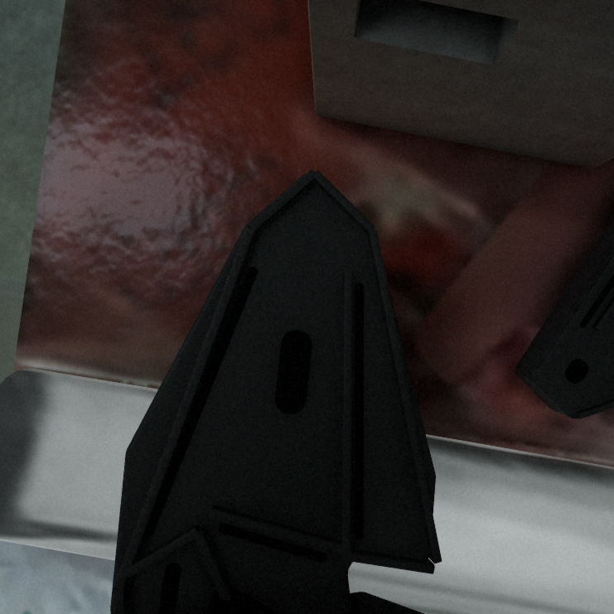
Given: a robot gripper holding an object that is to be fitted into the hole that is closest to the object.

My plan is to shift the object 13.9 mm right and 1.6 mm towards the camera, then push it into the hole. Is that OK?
No. Swing the object's tail end 6° left and 4° away from the camera, pivoting on its leading end. Roll it 10° counterclockwise, as seen from its tail end. Then make that move, and push it straight in.
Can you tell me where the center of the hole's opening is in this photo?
x=431, y=30
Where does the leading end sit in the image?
x=310, y=180
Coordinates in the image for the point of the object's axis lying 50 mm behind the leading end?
x=283, y=511
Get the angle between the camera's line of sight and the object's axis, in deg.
72°
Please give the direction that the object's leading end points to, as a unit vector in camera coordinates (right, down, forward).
[0.08, -1.00, 0.05]
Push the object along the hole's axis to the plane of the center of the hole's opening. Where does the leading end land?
x=340, y=18
